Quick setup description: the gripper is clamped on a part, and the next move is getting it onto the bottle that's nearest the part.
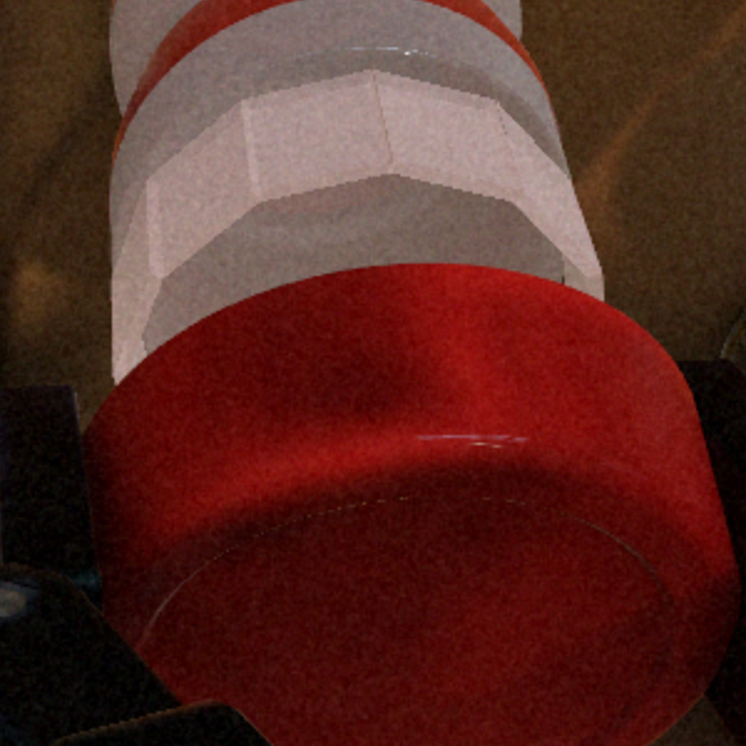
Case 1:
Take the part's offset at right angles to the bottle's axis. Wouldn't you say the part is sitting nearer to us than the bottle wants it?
Yes
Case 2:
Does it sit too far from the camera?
No.
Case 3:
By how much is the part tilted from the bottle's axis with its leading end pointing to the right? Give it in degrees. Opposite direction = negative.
1
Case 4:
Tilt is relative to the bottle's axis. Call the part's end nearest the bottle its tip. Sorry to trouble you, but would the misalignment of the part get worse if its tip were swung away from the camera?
No
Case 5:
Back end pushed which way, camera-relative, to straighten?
Toward the camera.
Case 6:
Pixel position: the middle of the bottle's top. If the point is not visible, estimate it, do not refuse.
(360, 375)
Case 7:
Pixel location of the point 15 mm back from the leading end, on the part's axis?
(395, 627)
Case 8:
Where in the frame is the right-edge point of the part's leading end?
(699, 440)
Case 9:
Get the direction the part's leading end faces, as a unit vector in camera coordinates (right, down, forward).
[0.01, -0.79, 0.62]
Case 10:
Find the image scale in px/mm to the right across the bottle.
10.4
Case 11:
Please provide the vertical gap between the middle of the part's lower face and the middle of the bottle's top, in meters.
0.021 m
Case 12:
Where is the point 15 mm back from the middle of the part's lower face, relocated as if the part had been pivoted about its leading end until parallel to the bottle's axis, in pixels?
(397, 613)
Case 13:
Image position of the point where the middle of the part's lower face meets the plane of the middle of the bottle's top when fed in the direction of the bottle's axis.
(351, 345)
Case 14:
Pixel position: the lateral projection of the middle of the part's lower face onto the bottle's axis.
(386, 522)
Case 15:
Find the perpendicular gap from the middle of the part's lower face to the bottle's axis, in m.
0.004 m
